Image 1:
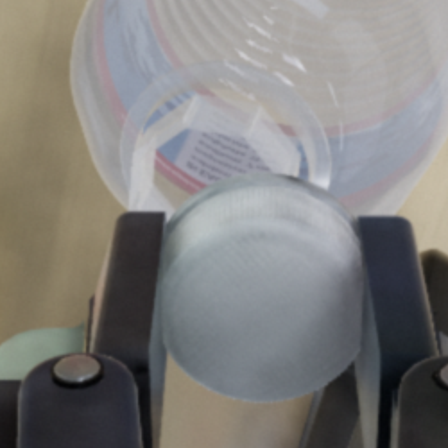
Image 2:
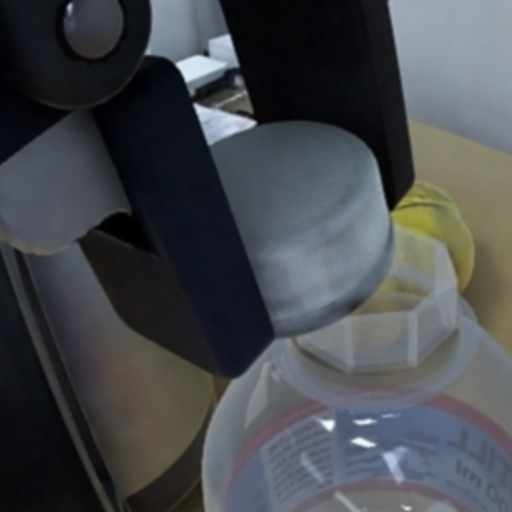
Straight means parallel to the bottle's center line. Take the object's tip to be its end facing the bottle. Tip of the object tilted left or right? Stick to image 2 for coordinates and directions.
Right
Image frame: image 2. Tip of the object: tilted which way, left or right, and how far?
6° to the right
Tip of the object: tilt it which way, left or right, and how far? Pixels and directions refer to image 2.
6° to the left
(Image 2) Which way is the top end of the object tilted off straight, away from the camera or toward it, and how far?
Toward the camera, 8 degrees
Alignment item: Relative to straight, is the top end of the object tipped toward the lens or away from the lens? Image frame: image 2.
The top end is tipped 8° toward the lens.
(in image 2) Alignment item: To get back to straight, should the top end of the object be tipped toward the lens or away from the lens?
The top end should be tipped 8° away from the lens.
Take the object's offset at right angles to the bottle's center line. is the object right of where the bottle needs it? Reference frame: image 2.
no
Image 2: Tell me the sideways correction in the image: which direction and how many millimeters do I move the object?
Right, 11 mm
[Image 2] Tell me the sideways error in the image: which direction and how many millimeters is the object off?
Left, 11 mm
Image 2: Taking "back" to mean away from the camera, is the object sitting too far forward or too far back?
too far forward
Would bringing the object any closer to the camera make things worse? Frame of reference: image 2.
Yes
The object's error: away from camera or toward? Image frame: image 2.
Toward the camera.
